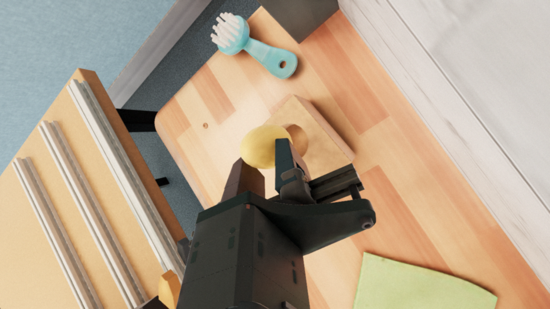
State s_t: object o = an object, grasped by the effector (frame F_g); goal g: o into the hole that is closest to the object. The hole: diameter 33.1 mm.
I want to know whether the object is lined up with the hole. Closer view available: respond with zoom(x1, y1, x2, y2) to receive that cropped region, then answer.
zoom(230, 90, 340, 200)
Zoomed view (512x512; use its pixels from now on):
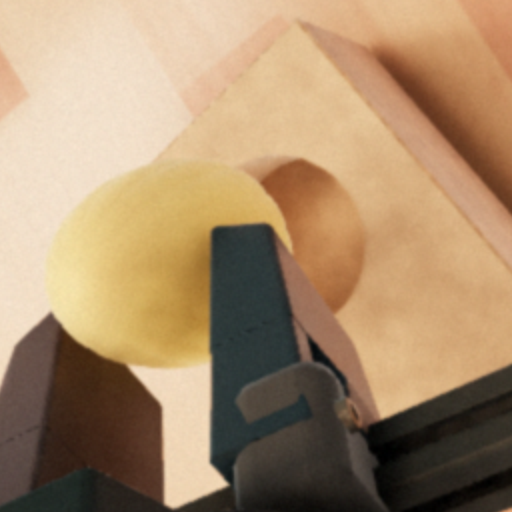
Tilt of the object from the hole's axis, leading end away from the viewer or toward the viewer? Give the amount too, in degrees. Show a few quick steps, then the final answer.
If it were straight, the object would be seen about 23° from end-on
It's seen about 20° from end-on
Its tail end leans 23 - 20 = 3° toward the viewer, so its leading end points away from the viewer
Final answer: Away, 3 degrees
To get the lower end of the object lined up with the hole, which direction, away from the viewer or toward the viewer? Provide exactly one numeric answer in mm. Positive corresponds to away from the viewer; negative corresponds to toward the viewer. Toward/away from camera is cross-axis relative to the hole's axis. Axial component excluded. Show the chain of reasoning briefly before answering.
Leading end at x=194, y=260, hole at x=276, y=246
Gap along the axis ≈ 32.0 mm
Pushed straight in, it lands at x=260, y=248
Its miss has a component of 15.6 px away from the viewer
Scale that way ≈ 5.13 px/mm
Offset = 15.6 / 5.13 = 3.0 mm
Final answer: -3.0
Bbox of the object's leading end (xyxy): [101, 157, 293, 361]
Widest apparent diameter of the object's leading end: 204 px
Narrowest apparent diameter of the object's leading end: 191 px
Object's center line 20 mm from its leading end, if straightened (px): x=141, y=270
